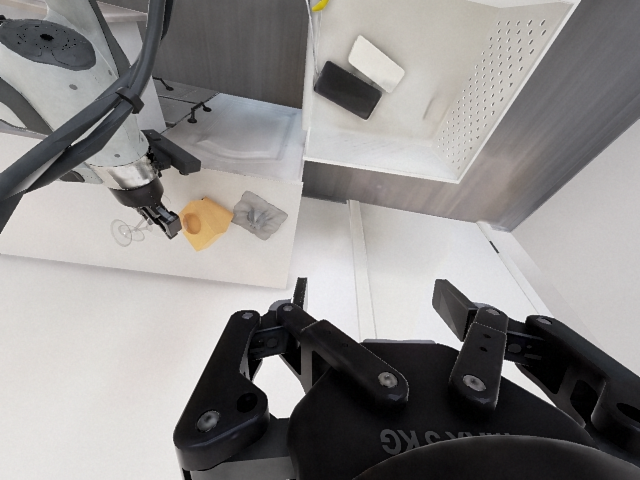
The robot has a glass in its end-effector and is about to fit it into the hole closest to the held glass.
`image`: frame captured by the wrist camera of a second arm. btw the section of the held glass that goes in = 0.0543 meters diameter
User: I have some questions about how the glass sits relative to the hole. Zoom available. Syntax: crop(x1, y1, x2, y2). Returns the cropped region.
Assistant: crop(100, 160, 250, 310)
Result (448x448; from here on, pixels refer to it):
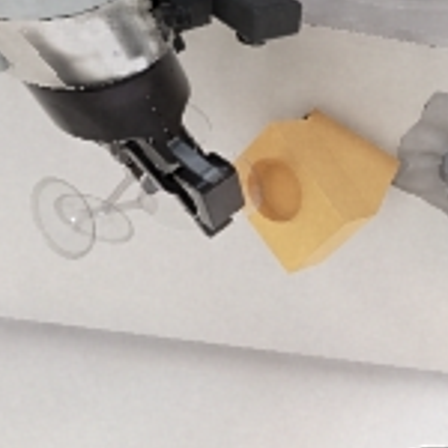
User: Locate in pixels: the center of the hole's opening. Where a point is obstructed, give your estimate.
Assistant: (274, 190)
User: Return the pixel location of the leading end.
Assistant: (237, 184)
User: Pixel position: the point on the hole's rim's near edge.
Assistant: (300, 185)
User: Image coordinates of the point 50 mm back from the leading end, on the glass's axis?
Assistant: (179, 195)
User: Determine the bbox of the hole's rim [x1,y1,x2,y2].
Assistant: [247, 157, 302, 222]
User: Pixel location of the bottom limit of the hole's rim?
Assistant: (283, 222)
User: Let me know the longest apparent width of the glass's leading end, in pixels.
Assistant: 66 px
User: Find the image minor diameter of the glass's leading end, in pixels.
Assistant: 47 px
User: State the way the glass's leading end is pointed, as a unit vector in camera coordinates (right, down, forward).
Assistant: [0.29, -0.24, 0.93]
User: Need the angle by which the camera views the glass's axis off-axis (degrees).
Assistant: 50 deg
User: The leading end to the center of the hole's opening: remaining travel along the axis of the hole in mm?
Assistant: Unclear at this size: about 0 to 55 mm. A closer look would settle it.
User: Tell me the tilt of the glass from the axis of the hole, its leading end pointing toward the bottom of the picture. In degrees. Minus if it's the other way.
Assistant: -1
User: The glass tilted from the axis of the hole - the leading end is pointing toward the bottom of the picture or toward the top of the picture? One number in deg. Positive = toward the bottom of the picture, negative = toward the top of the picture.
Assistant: -1
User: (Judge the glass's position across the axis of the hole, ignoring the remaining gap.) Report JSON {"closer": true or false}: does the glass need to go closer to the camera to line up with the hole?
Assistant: {"closer": true}
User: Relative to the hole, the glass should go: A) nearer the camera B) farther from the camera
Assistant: A
